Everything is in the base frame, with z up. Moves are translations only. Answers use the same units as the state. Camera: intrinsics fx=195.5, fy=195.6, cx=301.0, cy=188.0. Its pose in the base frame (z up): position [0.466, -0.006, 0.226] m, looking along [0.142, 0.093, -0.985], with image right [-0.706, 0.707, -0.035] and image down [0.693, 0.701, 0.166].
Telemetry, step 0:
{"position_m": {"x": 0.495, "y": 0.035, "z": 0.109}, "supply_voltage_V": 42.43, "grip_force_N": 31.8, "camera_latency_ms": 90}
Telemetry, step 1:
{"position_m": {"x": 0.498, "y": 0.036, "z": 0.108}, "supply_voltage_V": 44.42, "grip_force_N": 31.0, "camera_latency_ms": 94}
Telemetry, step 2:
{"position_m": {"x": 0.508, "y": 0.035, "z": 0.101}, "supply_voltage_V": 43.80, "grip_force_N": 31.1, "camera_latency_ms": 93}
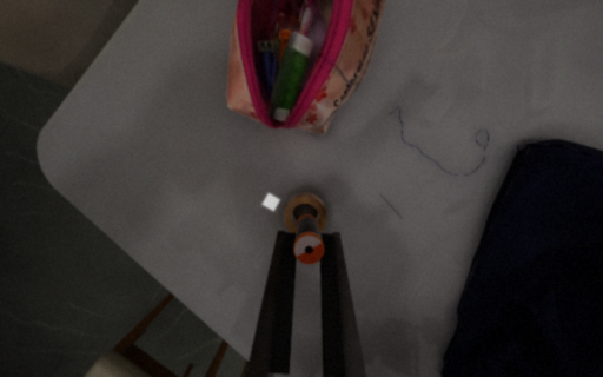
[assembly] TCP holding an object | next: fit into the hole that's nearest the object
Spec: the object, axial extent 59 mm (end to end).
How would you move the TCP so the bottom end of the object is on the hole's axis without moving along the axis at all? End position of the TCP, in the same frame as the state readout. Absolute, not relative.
{"x": 0.511, "y": 0.035, "z": 0.101}

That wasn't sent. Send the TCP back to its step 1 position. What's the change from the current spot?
{"x": -0.010, "y": 0.001, "z": 0.007}

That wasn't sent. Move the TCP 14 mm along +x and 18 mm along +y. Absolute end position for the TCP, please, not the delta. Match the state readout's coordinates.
{"x": 0.522, "y": 0.053, "z": 0.101}
